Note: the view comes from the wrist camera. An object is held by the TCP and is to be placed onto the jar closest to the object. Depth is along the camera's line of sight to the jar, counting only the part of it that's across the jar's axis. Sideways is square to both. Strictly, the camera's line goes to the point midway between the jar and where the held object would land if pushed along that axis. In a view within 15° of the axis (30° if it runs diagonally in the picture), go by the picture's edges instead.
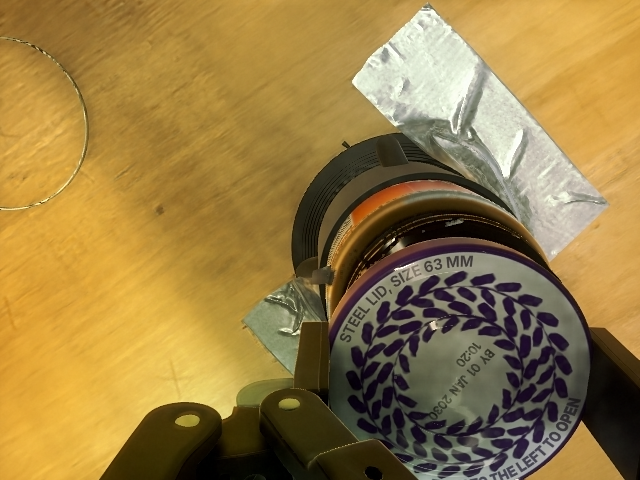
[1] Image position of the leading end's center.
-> [450, 361]
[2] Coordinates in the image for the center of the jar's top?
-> [458, 335]
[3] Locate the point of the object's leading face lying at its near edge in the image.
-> [389, 253]
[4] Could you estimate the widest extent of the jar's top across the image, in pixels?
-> 227
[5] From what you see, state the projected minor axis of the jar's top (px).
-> 212
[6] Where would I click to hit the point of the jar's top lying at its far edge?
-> [509, 427]
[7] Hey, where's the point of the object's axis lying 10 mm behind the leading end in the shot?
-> [459, 379]
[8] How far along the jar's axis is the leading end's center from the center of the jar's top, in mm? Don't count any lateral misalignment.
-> 6 mm
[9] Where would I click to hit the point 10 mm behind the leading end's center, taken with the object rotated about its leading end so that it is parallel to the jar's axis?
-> [457, 376]
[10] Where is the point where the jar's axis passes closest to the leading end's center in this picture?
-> [463, 343]
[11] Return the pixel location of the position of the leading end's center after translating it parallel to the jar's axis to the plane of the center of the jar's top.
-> [446, 353]
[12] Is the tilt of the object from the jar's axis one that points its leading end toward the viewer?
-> yes
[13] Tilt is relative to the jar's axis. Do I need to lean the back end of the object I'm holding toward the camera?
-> Yes.
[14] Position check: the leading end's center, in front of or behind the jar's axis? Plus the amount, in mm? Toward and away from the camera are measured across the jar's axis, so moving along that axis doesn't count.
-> 3 mm behind
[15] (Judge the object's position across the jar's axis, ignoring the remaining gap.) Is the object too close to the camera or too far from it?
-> Too far
